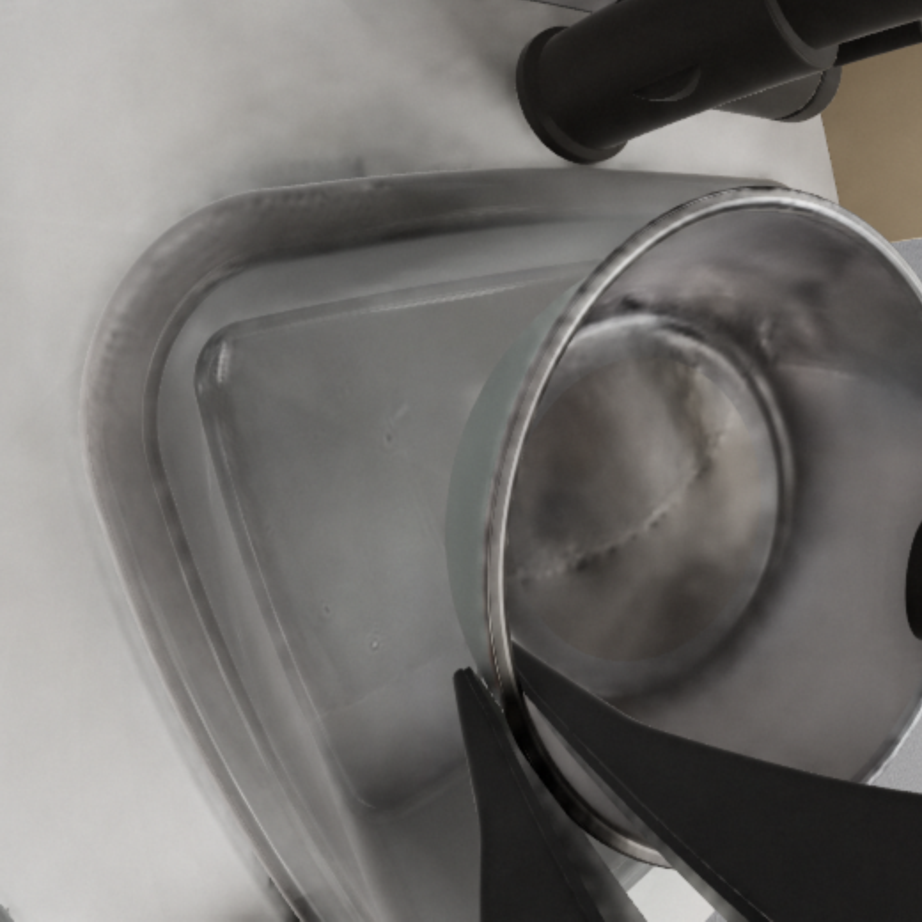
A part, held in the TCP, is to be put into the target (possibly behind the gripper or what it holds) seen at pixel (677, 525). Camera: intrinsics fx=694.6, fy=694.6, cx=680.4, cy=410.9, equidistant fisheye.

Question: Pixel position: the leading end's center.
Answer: [649, 512]
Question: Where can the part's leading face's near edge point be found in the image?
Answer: [462, 489]
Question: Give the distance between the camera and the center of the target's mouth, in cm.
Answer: 17.9 cm
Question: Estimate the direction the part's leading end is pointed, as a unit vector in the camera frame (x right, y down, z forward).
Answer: [-0.63, 0.00, 0.77]
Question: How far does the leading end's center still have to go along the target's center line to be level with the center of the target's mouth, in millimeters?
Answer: 12 mm
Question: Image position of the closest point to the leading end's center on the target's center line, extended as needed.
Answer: [715, 528]
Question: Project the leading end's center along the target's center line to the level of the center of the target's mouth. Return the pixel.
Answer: [610, 509]
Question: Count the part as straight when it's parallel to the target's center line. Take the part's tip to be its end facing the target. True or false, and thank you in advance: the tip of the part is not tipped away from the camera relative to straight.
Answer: False
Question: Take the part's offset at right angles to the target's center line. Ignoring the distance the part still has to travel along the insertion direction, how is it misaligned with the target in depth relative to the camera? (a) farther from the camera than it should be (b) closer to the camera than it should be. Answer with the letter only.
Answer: b
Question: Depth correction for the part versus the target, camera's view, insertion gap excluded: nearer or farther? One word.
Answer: farther
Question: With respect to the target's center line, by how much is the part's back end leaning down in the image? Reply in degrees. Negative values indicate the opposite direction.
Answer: +4.0
